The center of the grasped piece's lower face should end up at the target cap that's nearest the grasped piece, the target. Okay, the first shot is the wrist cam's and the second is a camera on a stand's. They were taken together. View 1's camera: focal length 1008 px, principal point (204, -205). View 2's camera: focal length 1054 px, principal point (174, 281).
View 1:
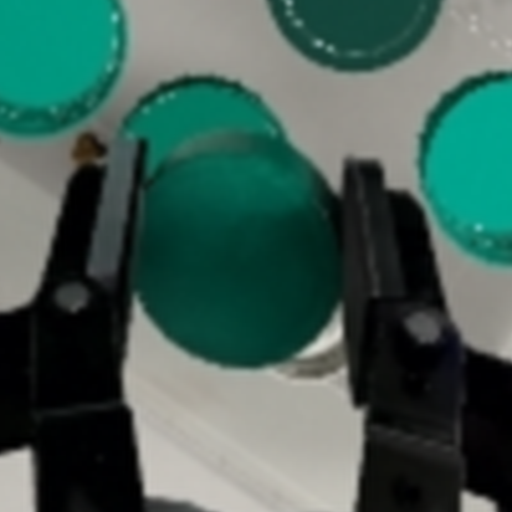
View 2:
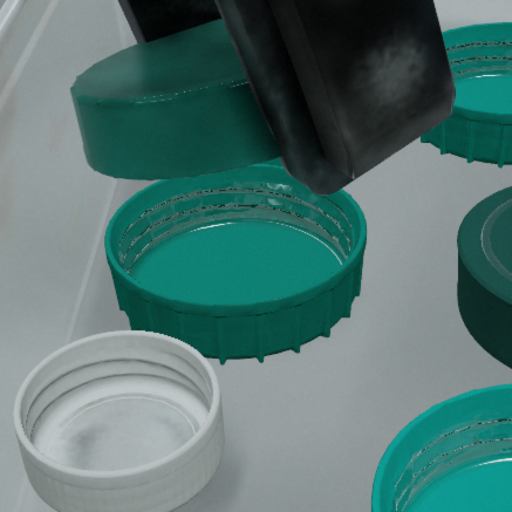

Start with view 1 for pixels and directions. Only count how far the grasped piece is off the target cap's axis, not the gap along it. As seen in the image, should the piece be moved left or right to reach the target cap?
Left

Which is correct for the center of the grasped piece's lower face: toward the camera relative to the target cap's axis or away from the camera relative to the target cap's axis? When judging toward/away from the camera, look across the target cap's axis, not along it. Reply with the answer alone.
away

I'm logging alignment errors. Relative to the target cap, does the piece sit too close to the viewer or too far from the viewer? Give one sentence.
It sits too far from the viewer.

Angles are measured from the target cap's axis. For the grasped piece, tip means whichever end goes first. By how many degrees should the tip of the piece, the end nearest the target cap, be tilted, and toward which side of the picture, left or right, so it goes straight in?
14° to the left

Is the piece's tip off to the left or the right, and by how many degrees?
The right, 14°
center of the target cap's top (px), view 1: (201, 177)
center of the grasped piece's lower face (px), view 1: (241, 235)
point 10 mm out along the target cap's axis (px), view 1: (202, 195)
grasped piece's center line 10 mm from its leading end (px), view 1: (232, 260)
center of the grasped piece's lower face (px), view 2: (232, 121)
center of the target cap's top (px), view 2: (234, 226)
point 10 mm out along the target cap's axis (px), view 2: (230, 171)
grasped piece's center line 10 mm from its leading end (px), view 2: (216, 51)
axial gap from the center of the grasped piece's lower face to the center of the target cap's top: 22 mm
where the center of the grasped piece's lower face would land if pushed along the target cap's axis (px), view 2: (241, 254)
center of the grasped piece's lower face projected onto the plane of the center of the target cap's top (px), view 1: (234, 191)

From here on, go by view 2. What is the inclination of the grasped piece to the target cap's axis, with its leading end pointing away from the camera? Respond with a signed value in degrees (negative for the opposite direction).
-11

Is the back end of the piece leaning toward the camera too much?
No
